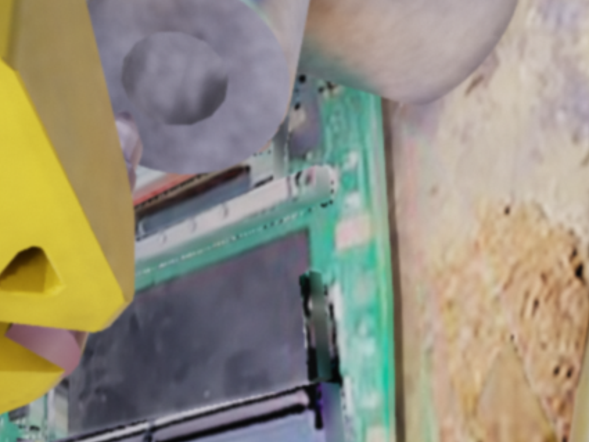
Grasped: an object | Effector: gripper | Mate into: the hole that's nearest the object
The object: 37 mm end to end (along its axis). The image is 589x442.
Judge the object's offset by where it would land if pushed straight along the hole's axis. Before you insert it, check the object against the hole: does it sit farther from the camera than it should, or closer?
Farther
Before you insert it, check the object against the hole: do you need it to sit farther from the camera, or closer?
Closer
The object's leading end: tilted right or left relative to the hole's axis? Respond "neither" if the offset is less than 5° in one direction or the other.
neither
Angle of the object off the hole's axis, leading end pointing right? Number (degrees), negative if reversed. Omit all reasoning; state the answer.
0
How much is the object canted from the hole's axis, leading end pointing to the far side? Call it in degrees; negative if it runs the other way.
1
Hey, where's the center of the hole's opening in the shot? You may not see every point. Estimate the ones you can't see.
x=174, y=79
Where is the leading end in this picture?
x=124, y=118
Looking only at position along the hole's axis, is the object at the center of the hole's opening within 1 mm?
no
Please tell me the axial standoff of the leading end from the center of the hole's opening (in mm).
6.8 mm
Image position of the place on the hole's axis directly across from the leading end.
x=163, y=113
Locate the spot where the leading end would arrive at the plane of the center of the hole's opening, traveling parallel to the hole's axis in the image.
x=137, y=84
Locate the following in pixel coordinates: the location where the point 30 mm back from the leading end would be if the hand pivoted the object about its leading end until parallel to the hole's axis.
x=56, y=303
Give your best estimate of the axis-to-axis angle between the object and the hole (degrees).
1°
